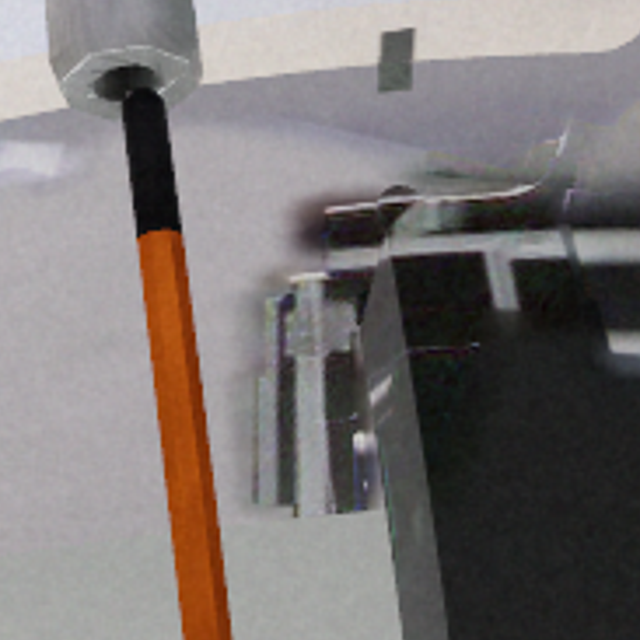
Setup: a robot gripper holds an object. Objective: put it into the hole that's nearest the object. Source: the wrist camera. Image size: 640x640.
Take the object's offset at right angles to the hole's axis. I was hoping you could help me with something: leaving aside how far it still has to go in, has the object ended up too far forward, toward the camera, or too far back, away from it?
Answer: forward
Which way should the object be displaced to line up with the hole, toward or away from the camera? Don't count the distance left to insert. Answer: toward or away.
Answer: away
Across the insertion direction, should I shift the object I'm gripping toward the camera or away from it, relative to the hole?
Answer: I should shift it away from the camera.
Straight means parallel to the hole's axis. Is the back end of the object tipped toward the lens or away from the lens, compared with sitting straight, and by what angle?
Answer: Away from the lens, 2°
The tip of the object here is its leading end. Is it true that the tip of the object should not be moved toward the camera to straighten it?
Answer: Yes
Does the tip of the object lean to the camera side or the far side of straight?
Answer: It leans to the camera side, by 2°.
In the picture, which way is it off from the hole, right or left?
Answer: right
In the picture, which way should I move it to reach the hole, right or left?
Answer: left
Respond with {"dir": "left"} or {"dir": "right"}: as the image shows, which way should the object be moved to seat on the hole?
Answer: {"dir": "left"}
